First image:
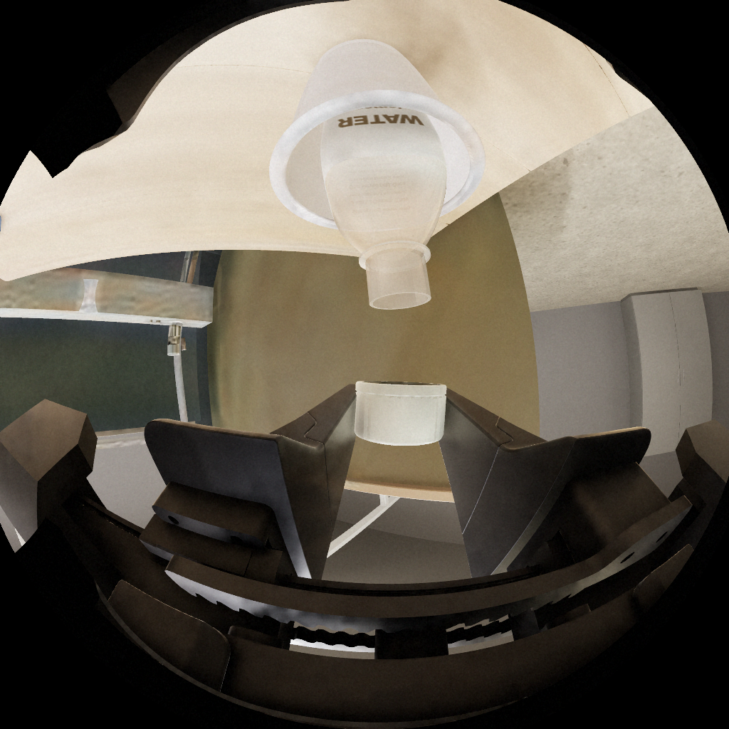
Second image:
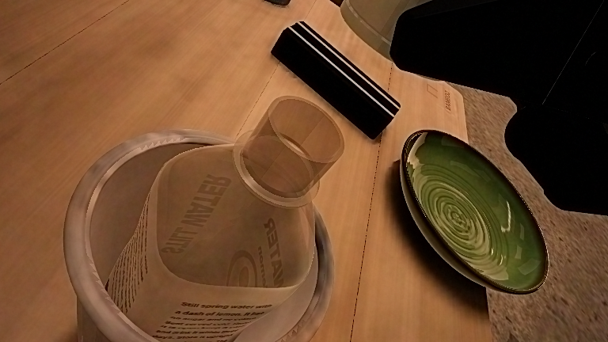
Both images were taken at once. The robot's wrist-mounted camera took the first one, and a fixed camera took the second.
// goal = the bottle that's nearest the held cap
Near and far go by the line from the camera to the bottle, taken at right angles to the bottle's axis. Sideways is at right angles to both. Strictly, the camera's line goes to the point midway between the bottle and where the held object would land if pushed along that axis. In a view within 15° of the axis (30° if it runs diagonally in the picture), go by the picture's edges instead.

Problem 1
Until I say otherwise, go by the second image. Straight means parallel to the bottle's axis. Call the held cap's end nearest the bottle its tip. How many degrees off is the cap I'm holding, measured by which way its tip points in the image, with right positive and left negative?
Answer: 5°
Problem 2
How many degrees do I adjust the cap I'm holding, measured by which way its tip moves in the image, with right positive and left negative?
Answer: -5°
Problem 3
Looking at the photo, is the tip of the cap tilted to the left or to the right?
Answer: To the right.
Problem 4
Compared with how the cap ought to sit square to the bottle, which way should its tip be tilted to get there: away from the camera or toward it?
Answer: Away from the camera
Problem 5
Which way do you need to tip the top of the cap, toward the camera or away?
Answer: toward
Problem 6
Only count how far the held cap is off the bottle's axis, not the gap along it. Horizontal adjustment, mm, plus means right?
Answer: -3.9 mm
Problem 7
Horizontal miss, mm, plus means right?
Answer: 3.9 mm
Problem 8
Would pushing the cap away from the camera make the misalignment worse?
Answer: Yes
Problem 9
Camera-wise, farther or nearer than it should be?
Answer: Farther
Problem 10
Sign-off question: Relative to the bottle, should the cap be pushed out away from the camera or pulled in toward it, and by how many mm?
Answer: In toward the camera, 7.5 mm
